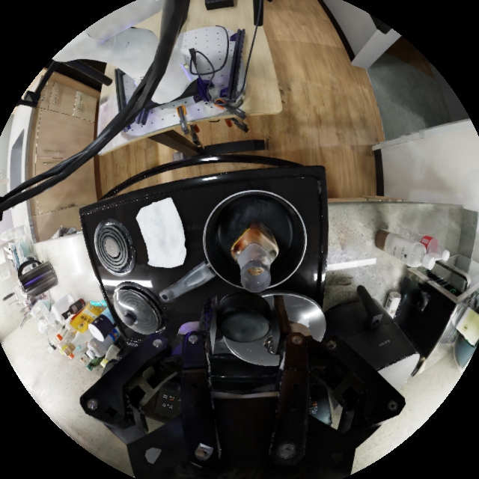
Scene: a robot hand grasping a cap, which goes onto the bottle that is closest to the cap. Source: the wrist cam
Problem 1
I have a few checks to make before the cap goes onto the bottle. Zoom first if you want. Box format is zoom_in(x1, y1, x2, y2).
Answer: zoom_in(190, 220, 320, 350)
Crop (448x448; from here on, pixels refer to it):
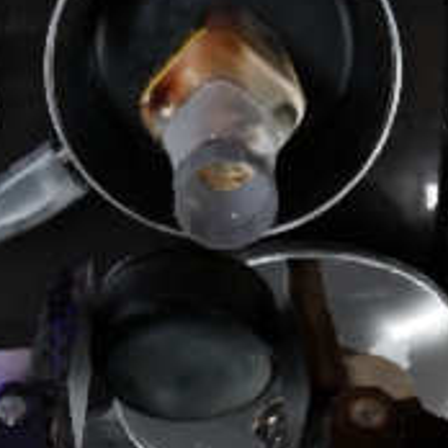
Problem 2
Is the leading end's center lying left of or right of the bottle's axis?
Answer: left
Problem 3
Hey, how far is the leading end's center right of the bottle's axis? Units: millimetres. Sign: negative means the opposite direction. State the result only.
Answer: -8.9
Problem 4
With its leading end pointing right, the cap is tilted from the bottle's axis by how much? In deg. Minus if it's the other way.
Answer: -1.6
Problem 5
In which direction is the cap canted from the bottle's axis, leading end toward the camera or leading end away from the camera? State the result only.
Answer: toward
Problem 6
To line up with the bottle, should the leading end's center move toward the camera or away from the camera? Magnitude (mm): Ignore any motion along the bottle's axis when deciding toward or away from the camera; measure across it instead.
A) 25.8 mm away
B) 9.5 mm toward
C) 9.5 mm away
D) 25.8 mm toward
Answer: C
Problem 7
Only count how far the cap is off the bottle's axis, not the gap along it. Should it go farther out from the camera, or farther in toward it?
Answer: Farther out from the camera, 9.5 mm.
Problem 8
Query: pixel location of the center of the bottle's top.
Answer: (225, 205)
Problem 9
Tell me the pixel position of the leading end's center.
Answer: (188, 308)
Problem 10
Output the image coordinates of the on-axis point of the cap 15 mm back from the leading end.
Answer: (186, 356)
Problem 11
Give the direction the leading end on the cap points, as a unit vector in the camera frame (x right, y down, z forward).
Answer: [0.05, -0.34, 0.94]
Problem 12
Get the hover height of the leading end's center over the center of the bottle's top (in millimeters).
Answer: 68.3 mm
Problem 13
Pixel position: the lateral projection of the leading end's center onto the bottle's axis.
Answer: (226, 341)
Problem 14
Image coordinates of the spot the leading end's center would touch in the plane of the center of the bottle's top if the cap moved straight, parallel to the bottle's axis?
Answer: (199, 178)
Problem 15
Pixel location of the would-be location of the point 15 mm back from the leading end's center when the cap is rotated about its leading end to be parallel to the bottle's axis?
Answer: (184, 352)
